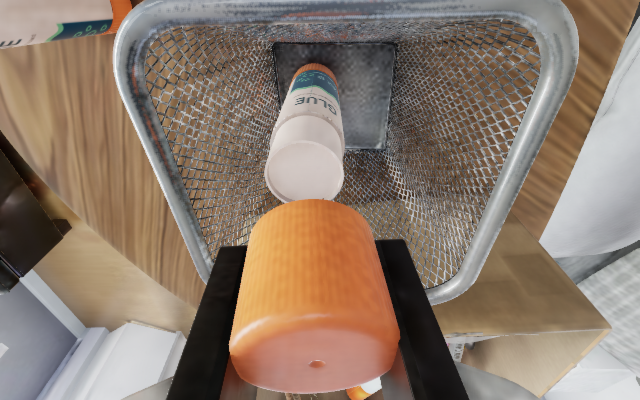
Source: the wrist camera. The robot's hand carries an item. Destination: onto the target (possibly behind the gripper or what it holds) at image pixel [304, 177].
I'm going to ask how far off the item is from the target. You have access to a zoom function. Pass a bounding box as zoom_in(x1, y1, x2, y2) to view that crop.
zoom_in(180, 70, 510, 400)
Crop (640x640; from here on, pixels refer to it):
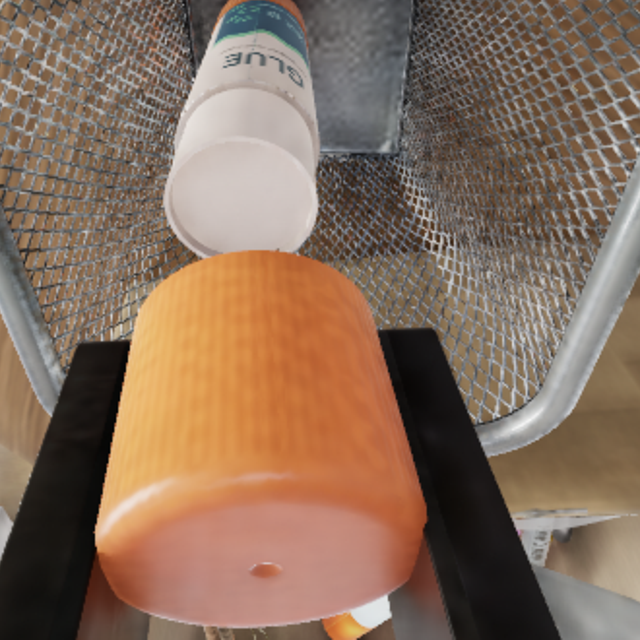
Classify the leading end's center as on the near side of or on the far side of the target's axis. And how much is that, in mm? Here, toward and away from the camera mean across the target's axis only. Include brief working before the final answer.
Leading end at (255, 342), target at (240, 208)
Gap along the axis ≈ 26.6 mm
Pushed straight on, it lands at (261, 218)
Its miss has a component of 8.6 px to the far side
Scale that way ≈ 5.38 px/mm
Offset = 8.6 / 5.38 = 1.6 mm
So: Far side, 1.6 mm
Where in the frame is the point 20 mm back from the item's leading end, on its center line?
(262, 516)
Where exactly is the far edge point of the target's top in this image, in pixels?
(236, 268)
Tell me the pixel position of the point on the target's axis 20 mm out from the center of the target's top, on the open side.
(231, 292)
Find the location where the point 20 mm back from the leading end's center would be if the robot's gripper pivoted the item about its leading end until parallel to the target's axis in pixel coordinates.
(246, 514)
